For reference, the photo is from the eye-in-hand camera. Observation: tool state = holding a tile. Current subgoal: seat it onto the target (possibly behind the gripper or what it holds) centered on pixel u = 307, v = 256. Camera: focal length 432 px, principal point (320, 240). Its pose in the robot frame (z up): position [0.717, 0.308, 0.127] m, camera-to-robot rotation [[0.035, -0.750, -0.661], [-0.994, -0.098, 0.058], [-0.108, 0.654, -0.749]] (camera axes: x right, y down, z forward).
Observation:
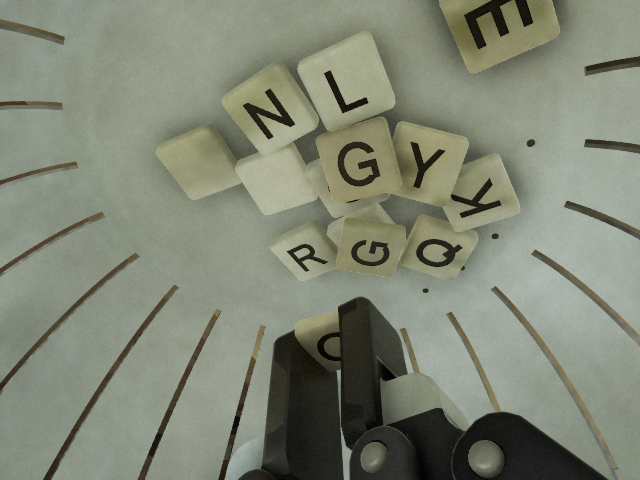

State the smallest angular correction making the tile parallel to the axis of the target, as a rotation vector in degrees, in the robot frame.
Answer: [-6, -6, 0]
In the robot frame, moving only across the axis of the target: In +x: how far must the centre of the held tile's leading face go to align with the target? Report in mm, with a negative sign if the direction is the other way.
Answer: 1.1
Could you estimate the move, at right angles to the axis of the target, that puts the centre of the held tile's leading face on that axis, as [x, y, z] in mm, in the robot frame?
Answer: [1.1, 12.4, 0.0]
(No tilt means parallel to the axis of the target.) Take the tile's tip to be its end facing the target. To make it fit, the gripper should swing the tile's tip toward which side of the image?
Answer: Right
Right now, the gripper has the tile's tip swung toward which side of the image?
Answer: Left
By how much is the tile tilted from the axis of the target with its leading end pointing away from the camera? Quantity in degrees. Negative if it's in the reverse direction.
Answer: 7
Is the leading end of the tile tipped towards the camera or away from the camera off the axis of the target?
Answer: Away
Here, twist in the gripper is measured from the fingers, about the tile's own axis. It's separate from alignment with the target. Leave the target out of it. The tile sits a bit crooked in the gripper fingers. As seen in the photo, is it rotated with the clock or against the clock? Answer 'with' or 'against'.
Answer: with
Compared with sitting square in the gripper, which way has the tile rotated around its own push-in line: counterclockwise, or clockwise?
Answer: It has rotated clockwise, by 13 degrees.
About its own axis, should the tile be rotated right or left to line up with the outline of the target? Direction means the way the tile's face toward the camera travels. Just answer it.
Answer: Left
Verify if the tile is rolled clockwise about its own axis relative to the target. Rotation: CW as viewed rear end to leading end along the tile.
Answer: Yes
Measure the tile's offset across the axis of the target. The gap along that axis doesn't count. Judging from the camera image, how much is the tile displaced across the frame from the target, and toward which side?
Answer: 12.5 mm toward the right
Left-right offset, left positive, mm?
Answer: -12.5 mm
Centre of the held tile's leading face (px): (337, 334)
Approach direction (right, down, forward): [0.11, -0.65, 0.75]
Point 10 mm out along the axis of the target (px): (303, 278)
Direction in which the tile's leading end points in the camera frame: [0.00, -0.57, 0.82]
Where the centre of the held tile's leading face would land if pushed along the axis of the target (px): (344, 262)
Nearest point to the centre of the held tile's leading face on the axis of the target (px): (293, 327)
